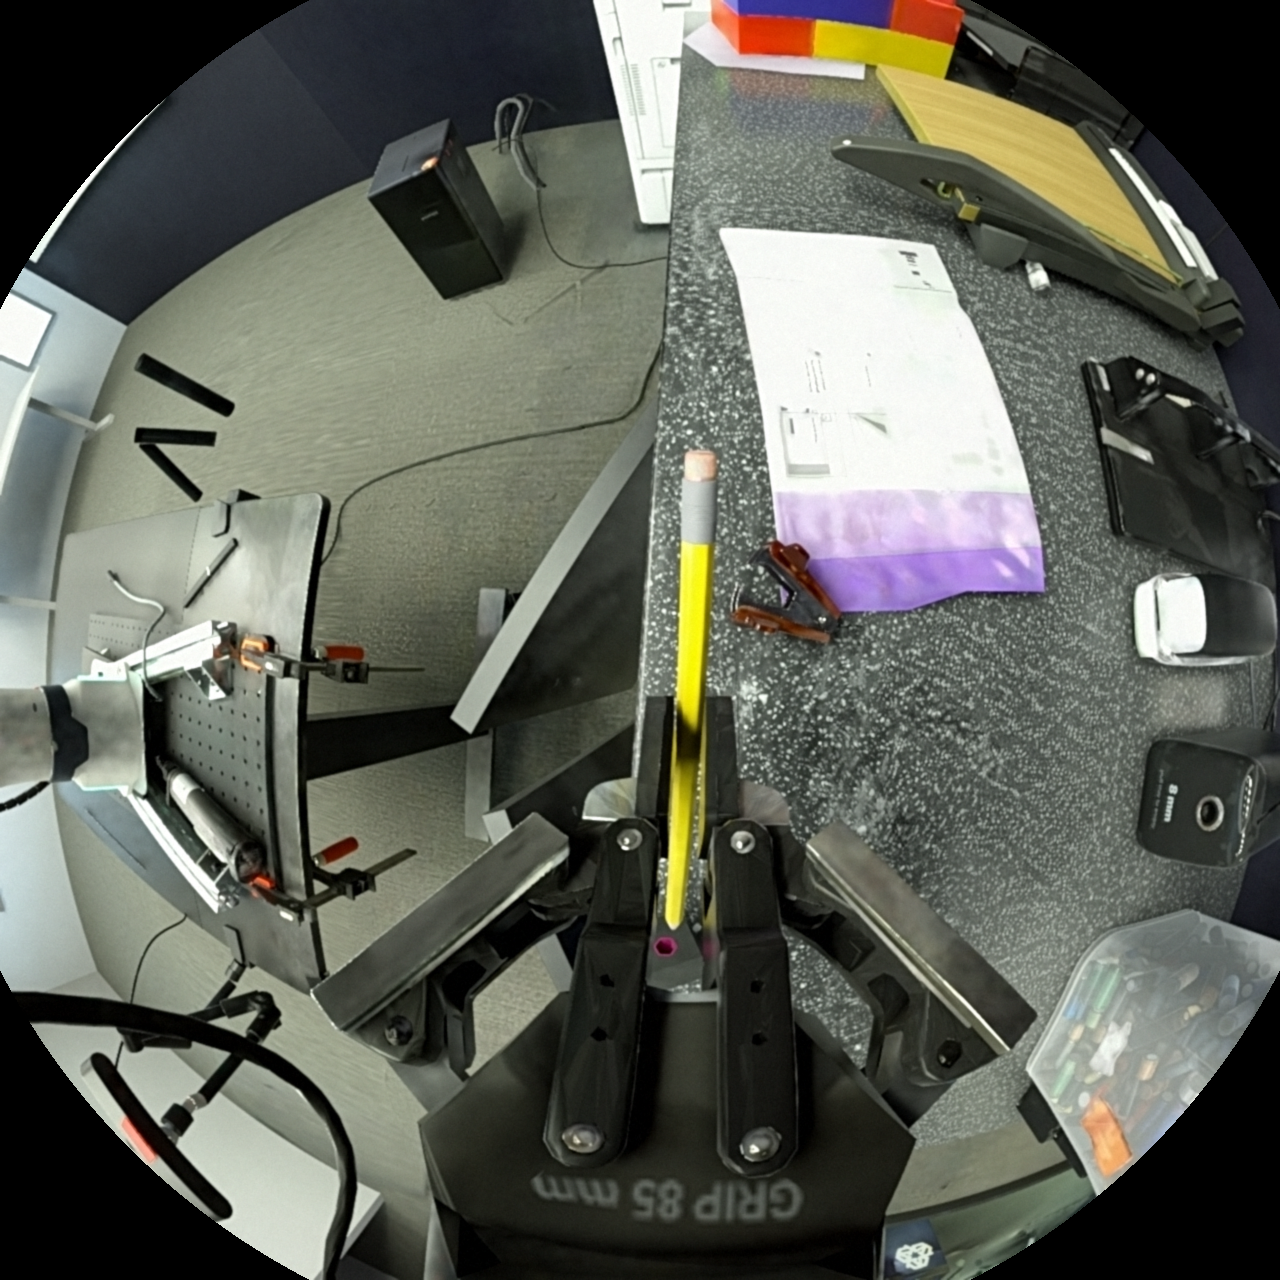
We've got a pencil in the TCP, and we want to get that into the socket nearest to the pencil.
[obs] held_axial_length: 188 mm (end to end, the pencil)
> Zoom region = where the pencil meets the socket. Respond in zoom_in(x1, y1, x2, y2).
zoom_in(610, 870, 730, 990)
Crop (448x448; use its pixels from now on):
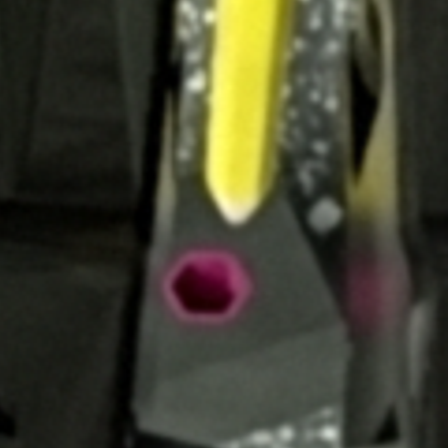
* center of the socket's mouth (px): (207, 286)
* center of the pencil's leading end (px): (235, 227)
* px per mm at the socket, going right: 7.8
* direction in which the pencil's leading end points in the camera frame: [0.01, 0.87, 0.49]
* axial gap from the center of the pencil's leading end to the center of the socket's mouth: 27.1 mm
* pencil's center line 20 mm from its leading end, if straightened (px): (227, 144)
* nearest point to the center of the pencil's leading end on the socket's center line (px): (194, 190)
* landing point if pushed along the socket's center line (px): (244, 320)
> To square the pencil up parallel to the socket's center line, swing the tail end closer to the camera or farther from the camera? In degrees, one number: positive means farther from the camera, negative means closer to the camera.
1.1
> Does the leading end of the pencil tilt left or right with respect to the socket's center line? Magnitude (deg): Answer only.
4.8° left
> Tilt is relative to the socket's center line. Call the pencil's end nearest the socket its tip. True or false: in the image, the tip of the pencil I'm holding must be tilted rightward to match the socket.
True
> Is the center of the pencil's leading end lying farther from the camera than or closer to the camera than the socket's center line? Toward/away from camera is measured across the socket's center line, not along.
closer
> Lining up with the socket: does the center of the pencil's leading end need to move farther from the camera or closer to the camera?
farther
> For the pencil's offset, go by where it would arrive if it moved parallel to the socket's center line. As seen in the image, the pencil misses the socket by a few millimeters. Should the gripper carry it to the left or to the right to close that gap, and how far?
To the left, 4.3 mm
